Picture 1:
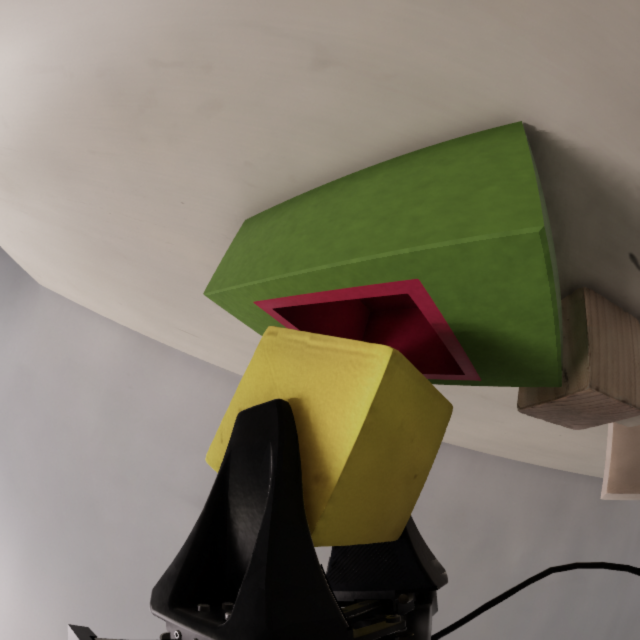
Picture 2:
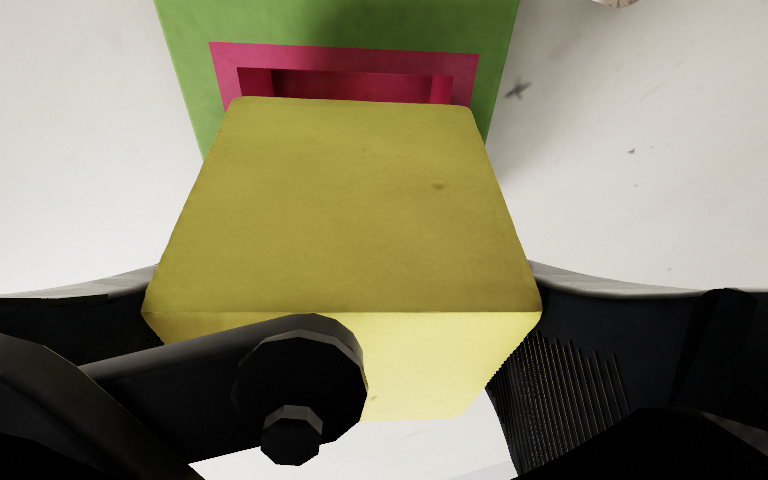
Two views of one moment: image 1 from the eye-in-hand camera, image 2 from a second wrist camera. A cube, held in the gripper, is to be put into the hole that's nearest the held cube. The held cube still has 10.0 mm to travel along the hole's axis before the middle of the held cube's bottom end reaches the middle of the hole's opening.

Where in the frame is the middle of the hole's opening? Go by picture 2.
(348, 168)
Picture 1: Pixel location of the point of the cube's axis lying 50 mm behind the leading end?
(313, 484)
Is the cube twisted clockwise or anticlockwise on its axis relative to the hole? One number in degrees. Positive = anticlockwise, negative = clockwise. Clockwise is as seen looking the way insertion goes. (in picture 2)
-1
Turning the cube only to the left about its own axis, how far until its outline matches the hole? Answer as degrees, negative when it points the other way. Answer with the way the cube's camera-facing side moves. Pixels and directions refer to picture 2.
1
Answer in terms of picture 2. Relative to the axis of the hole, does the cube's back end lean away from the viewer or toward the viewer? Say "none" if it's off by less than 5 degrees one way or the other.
Away
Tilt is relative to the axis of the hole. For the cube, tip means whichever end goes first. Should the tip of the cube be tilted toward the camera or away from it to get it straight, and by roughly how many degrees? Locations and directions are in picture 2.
Away from the camera, 8°
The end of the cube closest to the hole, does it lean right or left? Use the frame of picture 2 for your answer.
It leans left.
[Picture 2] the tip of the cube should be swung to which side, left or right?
right
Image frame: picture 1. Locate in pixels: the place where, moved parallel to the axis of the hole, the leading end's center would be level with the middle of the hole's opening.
(371, 345)
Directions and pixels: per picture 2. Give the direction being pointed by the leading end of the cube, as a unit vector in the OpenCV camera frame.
[-0.05, -0.76, 0.65]
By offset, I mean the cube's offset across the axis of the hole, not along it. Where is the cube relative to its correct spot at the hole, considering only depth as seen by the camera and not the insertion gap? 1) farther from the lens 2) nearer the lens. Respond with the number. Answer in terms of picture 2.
1
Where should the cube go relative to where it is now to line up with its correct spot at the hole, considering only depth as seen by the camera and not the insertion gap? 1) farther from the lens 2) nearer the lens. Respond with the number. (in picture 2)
2
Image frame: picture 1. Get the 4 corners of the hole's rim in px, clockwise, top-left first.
(271, 308), (407, 292), (465, 375), (352, 370)
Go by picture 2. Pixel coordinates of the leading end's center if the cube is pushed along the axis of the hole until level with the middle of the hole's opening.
(354, 173)
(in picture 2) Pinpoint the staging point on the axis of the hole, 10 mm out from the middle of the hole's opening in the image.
(346, 184)
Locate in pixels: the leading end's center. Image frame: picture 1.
(364, 368)
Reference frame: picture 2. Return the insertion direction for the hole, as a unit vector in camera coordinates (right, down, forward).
[-0.02, -0.65, 0.76]
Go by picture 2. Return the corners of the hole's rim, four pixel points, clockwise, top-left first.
(234, 67), (454, 75), (427, 239), (270, 236)
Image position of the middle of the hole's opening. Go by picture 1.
(372, 343)
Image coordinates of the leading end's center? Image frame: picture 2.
(353, 189)
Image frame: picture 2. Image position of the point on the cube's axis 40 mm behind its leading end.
(351, 299)
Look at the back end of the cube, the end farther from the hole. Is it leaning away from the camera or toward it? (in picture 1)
Away
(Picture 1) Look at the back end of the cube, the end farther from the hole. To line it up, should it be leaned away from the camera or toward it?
Toward it
